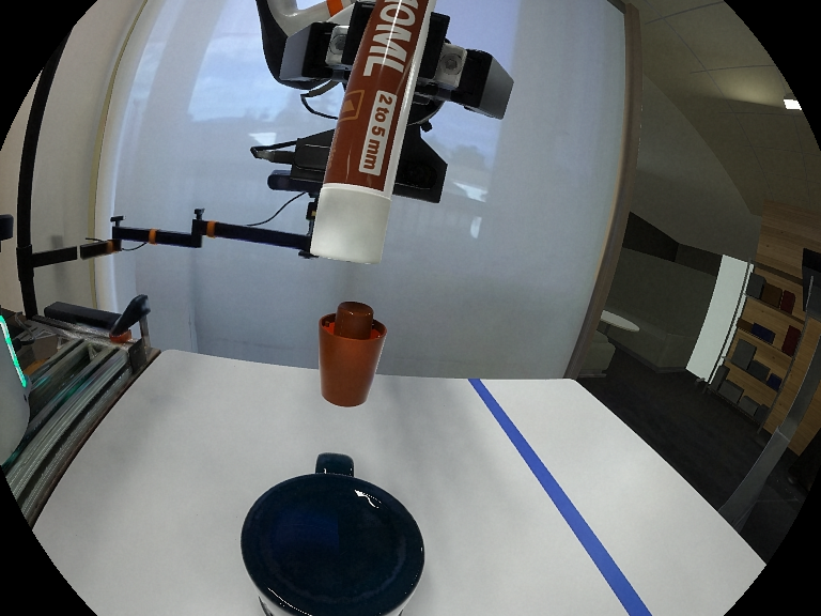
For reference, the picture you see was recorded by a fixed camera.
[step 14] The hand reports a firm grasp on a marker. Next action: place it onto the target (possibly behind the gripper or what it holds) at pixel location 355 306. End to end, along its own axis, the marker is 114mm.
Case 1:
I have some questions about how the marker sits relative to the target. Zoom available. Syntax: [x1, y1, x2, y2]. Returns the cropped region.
[210, 80, 480, 350]
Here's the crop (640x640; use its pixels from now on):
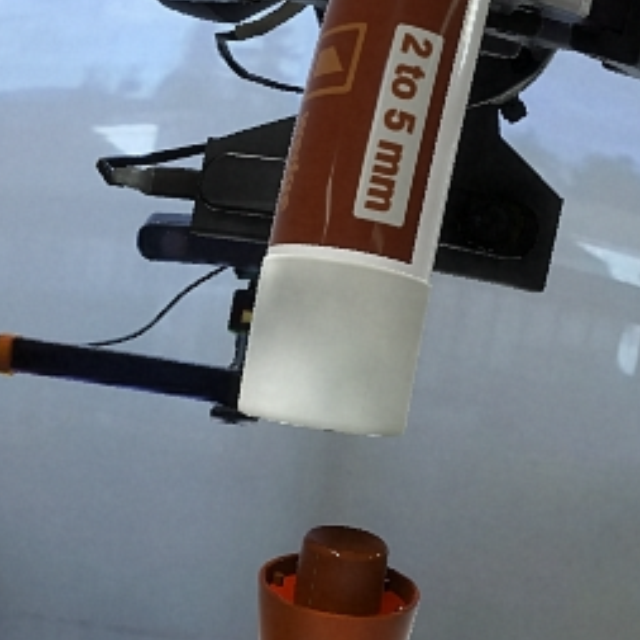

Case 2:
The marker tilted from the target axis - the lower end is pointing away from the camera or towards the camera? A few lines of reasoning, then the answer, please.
If it were straight, the marker would be seen about 80° from end-on
It's seen about 85° from end-on
Its back end leans 85 - 80 = 5° away from the camera, so its lower end points towards the camera
Answer: towards

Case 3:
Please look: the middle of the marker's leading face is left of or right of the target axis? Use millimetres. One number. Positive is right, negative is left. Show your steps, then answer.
Lower end at [320, 422], target at [346, 538]
Gap along the axis ≈ 13.1 mm
Pushed straight on, it lands at [304, 539]
Its miss has a component of 41.6 px left
Scale that way ≈ 8.92 px/mm
Offset = 41.6 / 8.92 = 4.7 mm
Answer: -4.7

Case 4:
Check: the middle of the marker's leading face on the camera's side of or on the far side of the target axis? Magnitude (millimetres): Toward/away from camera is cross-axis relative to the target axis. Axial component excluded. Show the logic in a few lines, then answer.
Lower end at [320, 422], target at [346, 538]
Gap along the axis ≈ 13.1 mm
Pushed straight on, it lands at [304, 539]
Its miss has a component of 7.0 px towards the camera
Scale that way ≈ 2.95 px/mm
Offset = 7.0 / 2.95 = 2.4 mm
Answer: camera's side, 2.4 mm

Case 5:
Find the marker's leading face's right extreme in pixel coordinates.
[403, 435]

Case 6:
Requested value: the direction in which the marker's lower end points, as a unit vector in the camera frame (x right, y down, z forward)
[-0.18, 0.96, 0.21]

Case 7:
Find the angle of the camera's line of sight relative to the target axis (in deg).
71°

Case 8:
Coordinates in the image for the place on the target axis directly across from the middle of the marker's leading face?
[364, 425]
